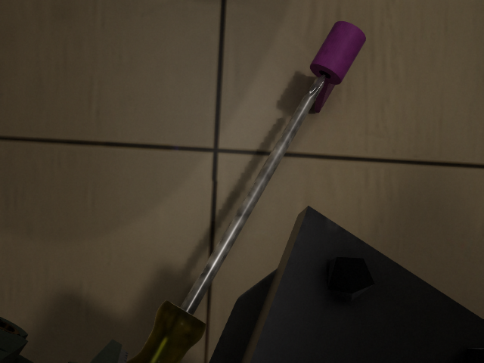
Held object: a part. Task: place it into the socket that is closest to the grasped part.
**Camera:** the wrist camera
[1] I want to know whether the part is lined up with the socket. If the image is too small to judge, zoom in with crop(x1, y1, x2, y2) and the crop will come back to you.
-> crop(270, 40, 370, 140)
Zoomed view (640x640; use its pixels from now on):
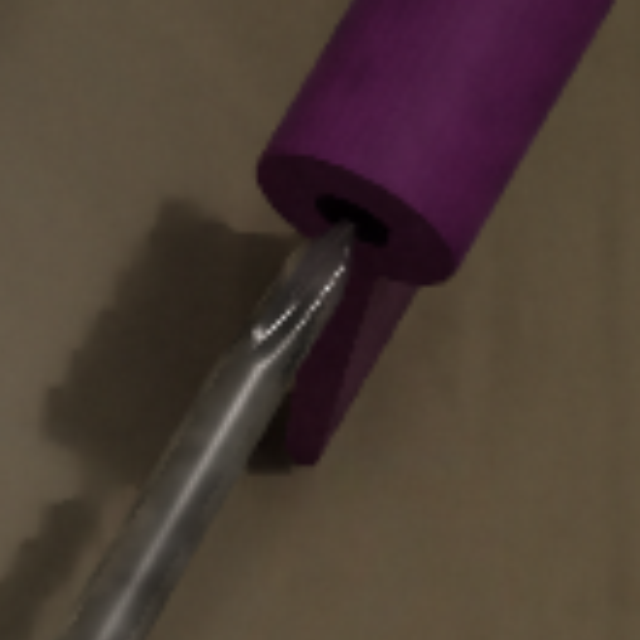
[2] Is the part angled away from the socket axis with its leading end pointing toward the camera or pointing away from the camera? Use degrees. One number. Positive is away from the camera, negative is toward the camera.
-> 15
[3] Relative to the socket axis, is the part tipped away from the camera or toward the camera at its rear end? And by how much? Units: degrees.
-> Toward, 15°
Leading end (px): (348, 225)
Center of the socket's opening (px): (354, 220)
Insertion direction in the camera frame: [0.51, -0.86, 0.06]
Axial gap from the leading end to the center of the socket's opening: 1.1 mm
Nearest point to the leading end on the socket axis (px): (346, 233)
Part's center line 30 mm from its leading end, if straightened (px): (147, 566)
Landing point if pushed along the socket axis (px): (355, 212)
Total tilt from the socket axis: 15°
